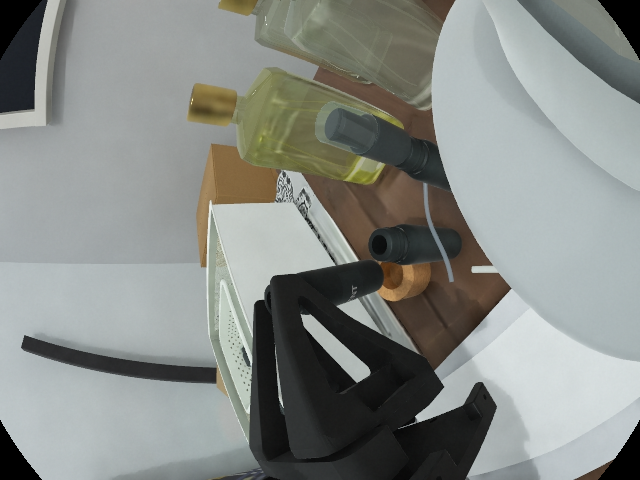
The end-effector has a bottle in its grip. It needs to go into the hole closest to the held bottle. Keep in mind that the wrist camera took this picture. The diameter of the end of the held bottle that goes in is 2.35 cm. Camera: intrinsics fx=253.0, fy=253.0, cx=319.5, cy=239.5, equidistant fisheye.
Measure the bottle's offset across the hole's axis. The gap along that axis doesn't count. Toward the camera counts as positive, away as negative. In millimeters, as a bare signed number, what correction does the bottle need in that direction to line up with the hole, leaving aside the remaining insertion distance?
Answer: -1.8

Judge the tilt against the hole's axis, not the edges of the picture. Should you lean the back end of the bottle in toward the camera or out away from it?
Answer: away

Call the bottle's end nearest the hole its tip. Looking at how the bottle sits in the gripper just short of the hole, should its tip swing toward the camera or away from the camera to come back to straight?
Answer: Its tip should swing 7° toward the camera.

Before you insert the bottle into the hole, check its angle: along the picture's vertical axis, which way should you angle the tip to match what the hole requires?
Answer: Down

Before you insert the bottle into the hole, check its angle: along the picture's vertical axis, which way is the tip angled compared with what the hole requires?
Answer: Up

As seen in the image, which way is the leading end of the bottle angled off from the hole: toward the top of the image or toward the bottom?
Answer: top
